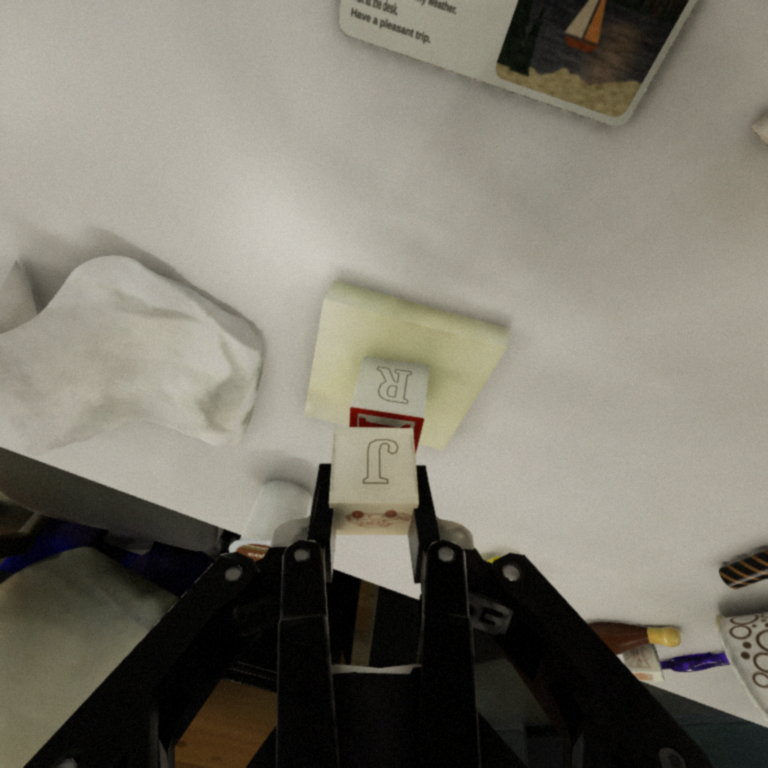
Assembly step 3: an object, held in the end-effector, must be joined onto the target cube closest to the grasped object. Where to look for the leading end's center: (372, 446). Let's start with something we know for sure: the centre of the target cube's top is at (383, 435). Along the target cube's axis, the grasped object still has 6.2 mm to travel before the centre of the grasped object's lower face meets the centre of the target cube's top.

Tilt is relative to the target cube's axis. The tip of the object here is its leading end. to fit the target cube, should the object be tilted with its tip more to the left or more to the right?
right
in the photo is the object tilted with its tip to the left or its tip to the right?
left
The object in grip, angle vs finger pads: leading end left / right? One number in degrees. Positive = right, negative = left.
0
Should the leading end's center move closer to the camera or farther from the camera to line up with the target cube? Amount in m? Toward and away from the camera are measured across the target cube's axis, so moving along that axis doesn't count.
closer, 0.0005 m
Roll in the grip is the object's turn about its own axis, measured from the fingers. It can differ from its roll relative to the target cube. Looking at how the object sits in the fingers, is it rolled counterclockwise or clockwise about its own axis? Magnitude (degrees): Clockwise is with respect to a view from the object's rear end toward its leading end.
0°
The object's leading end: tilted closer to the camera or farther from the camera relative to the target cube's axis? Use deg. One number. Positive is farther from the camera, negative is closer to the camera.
-4
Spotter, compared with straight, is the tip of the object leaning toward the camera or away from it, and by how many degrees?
Toward the camera, 4°
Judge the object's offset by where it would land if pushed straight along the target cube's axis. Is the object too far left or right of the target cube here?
left
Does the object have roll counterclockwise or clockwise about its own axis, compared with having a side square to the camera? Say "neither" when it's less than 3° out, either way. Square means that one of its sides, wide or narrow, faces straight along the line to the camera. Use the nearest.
neither
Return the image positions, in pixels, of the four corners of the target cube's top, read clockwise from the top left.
(349, 406), (424, 418), (414, 461), (347, 450)
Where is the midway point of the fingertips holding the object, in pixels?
(372, 481)
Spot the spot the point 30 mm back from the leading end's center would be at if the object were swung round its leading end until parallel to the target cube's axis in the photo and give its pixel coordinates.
(359, 515)
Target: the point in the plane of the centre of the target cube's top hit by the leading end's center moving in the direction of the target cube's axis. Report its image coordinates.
(374, 434)
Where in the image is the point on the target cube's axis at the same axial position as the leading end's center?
(381, 447)
